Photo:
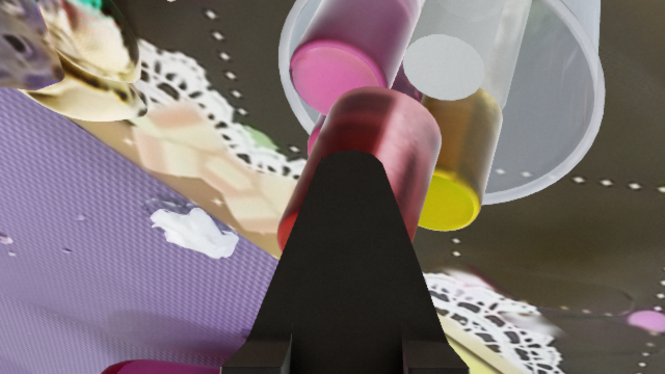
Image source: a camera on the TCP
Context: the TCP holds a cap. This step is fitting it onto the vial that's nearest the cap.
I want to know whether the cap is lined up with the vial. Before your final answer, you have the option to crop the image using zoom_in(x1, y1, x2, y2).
zoom_in(310, 0, 560, 250)
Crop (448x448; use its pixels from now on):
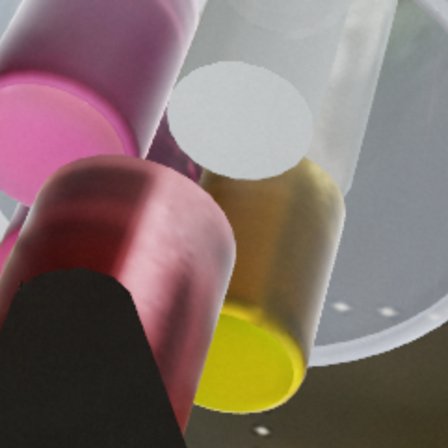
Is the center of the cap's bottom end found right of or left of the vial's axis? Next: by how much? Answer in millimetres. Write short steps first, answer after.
Leading end at (133, 235), vial at (239, 122)
Gap along the axis ≈ 13.1 mm
Pushed straight on, it lands at (172, 132)
Its miss has a component of 59.0 px left
Scale that way ≈ 11.71 px/mm
Offset = 59.0 / 11.71 = 5.0 mm
Final answer: 5.0 mm left
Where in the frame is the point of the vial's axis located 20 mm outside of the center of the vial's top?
(182, 290)
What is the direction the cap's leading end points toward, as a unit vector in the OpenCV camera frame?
[0.30, -0.73, 0.62]
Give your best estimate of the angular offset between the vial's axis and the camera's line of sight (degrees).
40
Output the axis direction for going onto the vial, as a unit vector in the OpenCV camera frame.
[0.30, -0.73, 0.62]
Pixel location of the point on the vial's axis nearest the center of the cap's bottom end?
(203, 227)
